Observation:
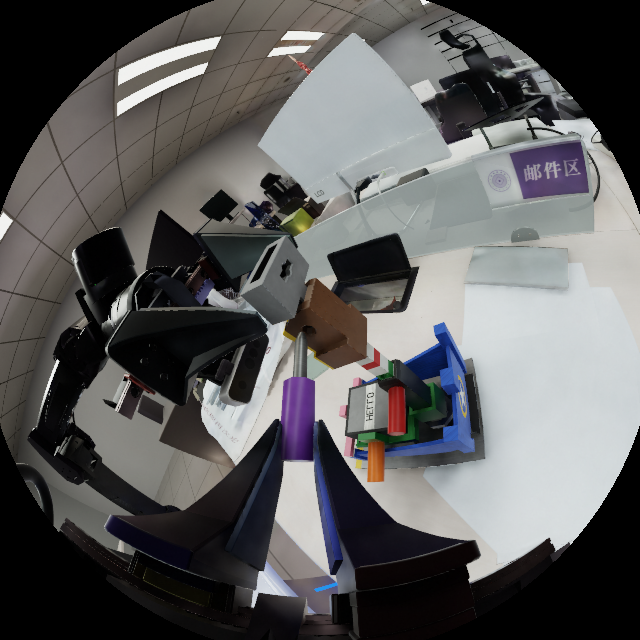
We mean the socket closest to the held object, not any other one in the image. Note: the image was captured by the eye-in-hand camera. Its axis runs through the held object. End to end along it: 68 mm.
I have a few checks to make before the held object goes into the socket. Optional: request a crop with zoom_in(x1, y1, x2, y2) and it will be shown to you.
zoom_in(250, 300, 350, 400)
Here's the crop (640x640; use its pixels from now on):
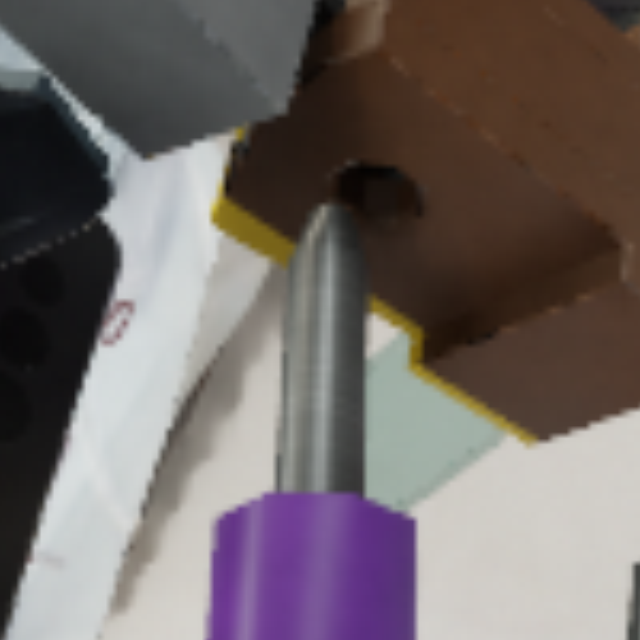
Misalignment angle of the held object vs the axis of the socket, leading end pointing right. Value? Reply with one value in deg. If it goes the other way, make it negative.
-8
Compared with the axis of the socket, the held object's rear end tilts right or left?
right
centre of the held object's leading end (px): [331, 213]
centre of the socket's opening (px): [374, 195]
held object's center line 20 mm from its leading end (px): [322, 416]
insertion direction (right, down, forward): [0.14, -0.76, 0.64]
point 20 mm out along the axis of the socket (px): [333, 390]
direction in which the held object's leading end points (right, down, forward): [-0.01, -0.78, 0.63]
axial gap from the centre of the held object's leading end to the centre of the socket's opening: 2.6 mm
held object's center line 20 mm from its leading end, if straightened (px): [286, 411]
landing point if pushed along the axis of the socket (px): [337, 189]
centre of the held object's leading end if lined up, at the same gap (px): [369, 219]
